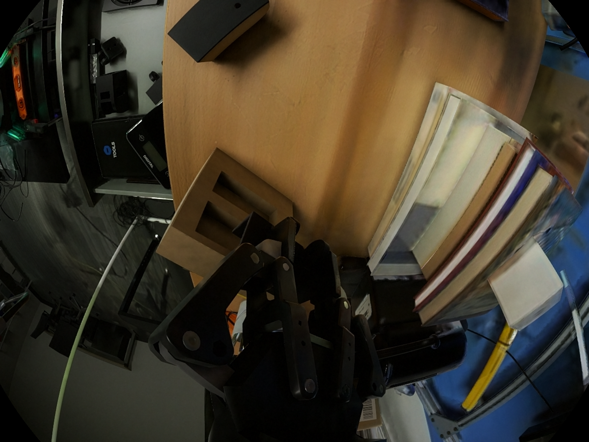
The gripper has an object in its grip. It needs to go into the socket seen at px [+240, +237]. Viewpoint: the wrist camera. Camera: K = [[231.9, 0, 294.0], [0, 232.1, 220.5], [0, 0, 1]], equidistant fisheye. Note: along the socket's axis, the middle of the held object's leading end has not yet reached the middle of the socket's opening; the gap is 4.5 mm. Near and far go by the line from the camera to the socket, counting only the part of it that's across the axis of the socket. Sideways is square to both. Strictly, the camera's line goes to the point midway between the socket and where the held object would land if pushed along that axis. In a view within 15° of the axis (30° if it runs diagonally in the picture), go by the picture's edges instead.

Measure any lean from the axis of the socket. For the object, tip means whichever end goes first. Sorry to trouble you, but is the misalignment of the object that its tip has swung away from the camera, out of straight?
Yes

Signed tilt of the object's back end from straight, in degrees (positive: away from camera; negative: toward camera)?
-6.5°

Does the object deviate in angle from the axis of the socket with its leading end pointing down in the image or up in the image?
Up

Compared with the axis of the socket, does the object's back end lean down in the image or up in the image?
Down

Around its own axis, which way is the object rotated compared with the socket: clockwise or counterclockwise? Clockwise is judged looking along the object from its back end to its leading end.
Clockwise

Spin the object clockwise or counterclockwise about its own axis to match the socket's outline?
Counterclockwise
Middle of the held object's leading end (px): x=263, y=270
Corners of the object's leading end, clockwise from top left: x=232, y=229, x=299, y=273, x=294, y=307, x=218, y=264
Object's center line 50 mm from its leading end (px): x=306, y=244
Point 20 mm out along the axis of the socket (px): x=254, y=224
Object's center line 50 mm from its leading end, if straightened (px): x=306, y=237
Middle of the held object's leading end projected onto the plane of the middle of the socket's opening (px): x=260, y=272
